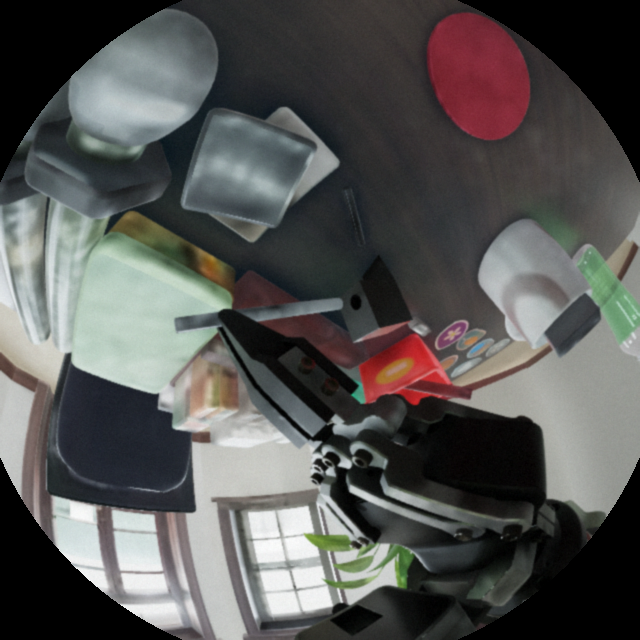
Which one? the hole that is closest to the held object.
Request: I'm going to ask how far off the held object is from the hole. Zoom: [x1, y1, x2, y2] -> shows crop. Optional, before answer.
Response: [280, 260, 380, 360]
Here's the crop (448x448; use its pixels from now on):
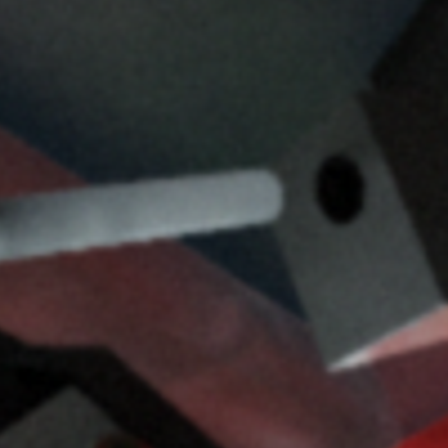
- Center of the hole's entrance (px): [339, 189]
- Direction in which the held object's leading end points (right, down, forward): [0.81, -0.13, 0.58]
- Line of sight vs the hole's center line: 46°
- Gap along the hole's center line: 8.4 mm
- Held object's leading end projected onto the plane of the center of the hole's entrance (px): [318, 189]
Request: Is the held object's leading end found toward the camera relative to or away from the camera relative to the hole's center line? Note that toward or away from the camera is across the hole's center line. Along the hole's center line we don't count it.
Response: Away
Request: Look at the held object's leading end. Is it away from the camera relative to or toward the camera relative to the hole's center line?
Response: Away
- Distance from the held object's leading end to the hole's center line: 3.9 mm
